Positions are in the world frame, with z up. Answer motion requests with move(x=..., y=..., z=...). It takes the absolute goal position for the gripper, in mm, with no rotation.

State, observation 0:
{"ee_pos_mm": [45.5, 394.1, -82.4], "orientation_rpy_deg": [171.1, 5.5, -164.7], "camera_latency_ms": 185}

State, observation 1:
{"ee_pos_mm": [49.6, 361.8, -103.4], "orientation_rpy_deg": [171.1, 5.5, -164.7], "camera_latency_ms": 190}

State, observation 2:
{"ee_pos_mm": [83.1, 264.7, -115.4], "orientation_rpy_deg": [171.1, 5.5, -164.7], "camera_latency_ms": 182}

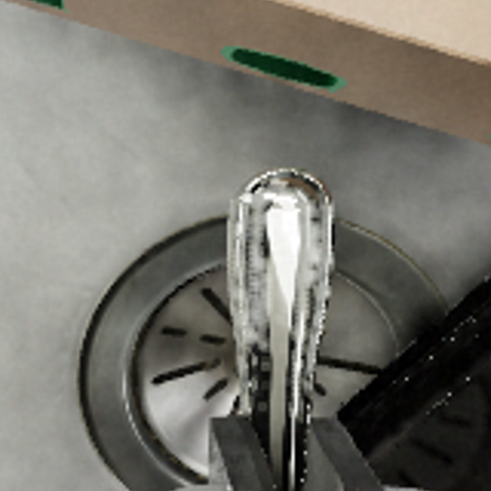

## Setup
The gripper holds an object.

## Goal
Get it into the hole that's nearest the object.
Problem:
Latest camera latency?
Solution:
182 ms
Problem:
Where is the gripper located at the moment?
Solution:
[83.1, 264.7, -115.4]
